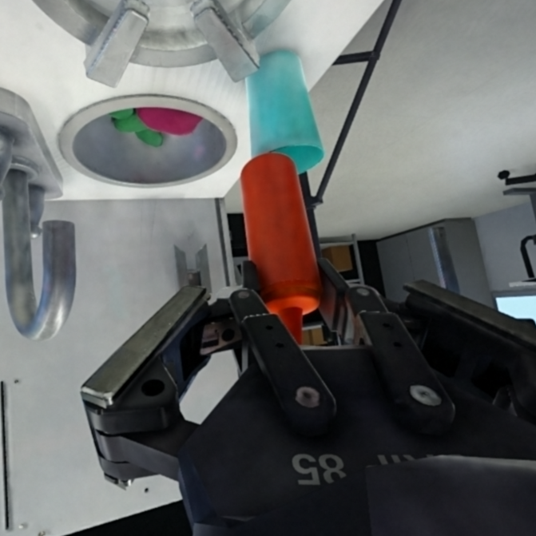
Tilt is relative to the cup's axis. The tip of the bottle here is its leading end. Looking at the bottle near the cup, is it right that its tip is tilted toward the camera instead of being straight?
No
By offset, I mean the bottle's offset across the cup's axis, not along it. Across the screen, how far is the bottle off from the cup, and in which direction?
13 mm to the left
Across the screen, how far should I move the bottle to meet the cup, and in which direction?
13 mm to the right
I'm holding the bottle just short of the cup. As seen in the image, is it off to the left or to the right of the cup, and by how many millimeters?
To the left, 13 mm
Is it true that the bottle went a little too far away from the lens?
No
